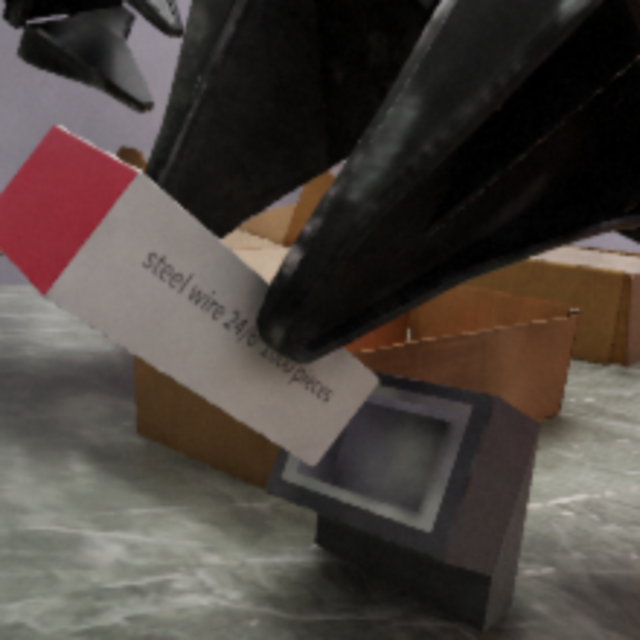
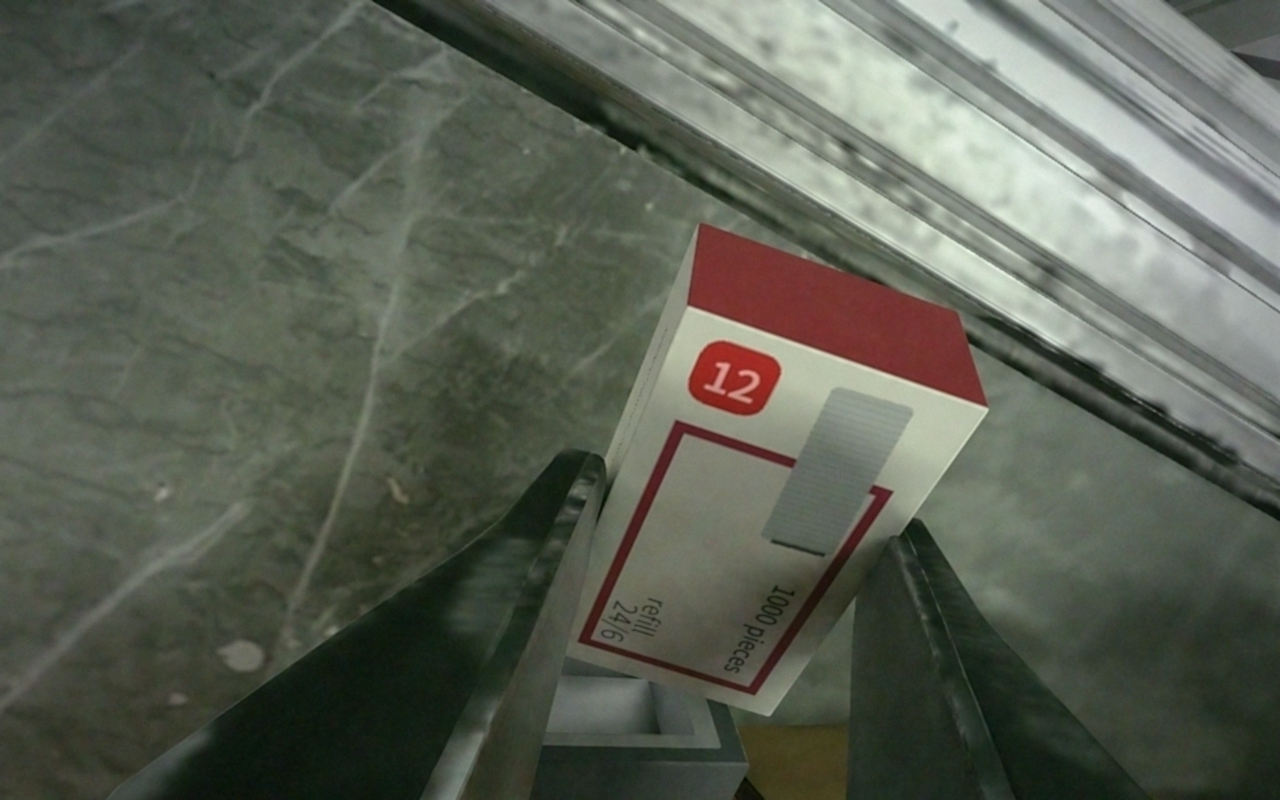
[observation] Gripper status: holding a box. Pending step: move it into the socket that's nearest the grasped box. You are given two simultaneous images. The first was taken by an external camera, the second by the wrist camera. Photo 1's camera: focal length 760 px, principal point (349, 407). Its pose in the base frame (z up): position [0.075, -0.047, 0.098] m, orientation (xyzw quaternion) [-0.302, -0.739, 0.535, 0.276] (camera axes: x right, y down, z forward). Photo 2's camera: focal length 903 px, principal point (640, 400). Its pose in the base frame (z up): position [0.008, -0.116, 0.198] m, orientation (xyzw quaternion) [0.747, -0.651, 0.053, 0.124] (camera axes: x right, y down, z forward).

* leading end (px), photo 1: (298, 386)
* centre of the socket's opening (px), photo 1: (369, 444)
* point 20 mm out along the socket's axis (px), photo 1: (315, 420)
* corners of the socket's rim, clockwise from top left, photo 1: (327, 384), (453, 412), (418, 516), (295, 472)
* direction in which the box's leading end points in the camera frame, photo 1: [0.54, 0.42, 0.73]
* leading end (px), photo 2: (665, 628)
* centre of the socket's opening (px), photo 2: (581, 678)
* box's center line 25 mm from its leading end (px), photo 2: (716, 532)
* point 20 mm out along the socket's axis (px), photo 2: (611, 600)
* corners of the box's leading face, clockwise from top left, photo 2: (570, 547), (770, 609), (769, 718), (544, 650)
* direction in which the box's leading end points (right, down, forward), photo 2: [-0.30, 0.75, 0.59]
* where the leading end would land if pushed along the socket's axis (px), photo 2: (630, 708)
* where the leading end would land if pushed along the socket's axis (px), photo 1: (353, 412)

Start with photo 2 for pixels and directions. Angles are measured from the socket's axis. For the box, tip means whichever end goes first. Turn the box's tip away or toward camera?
toward

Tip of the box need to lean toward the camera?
Yes

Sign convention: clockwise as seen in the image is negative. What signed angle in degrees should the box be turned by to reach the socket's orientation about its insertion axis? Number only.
17

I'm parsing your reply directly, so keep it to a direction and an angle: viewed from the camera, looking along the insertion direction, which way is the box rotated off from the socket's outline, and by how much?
clockwise 17°

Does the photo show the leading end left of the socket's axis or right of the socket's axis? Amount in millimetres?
10.3 mm right

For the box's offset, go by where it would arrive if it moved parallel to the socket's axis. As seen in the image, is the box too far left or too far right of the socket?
Too far right

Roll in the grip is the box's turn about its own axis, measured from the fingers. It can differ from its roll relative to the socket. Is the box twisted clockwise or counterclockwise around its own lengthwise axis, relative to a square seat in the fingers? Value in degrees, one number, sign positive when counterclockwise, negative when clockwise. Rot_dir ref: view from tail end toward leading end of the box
1

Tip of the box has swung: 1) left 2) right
1

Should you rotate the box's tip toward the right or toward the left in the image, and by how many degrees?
Toward the right, 3°

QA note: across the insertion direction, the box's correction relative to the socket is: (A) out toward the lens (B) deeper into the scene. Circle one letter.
B

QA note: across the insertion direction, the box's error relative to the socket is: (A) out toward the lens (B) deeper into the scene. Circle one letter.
A
